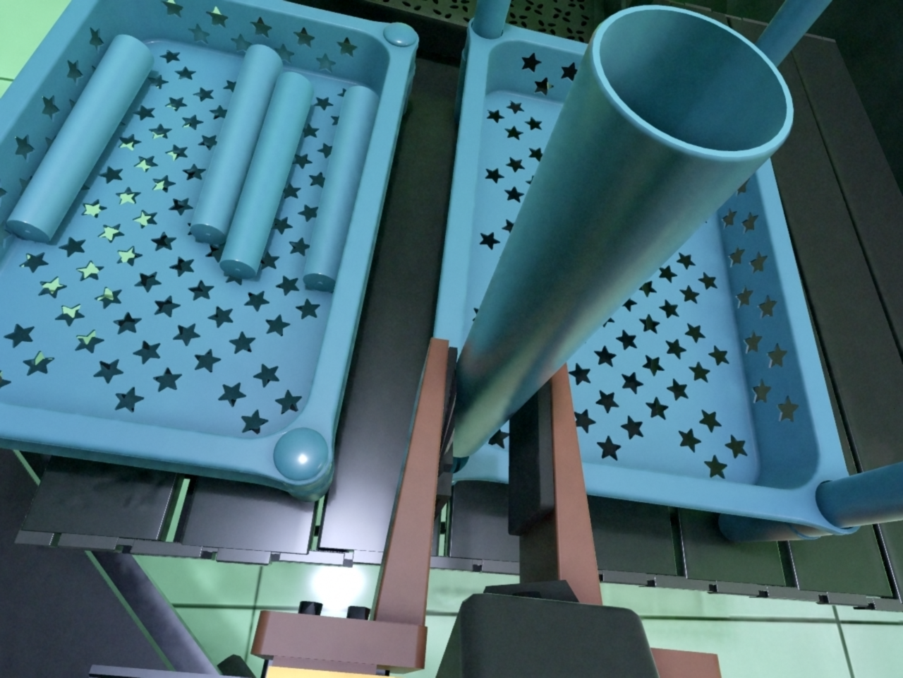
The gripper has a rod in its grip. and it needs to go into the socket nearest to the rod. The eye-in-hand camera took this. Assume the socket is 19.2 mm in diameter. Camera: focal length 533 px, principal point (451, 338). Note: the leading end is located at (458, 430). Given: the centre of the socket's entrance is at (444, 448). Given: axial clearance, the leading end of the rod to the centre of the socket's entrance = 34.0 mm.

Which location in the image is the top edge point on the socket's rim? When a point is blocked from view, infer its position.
(444, 423)
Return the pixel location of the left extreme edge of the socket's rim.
(418, 447)
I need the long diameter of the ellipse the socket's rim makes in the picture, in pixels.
52
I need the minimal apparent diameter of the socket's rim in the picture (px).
49
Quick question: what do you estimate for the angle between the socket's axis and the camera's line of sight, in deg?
17
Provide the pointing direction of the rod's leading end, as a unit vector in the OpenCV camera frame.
[-0.17, 0.42, 0.89]
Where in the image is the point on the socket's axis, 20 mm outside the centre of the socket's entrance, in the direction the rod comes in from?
(454, 433)
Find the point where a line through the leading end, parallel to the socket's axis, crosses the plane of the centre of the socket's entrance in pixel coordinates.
(441, 456)
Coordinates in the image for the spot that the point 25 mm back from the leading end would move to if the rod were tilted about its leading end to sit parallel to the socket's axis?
(474, 405)
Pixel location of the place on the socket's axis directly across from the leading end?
(461, 421)
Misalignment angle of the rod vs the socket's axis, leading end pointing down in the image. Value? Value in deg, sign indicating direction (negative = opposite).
-1
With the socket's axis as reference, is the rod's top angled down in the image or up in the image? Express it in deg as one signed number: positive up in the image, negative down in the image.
-1
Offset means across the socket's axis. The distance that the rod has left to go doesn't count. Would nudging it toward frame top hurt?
No
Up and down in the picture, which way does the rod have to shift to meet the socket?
Up
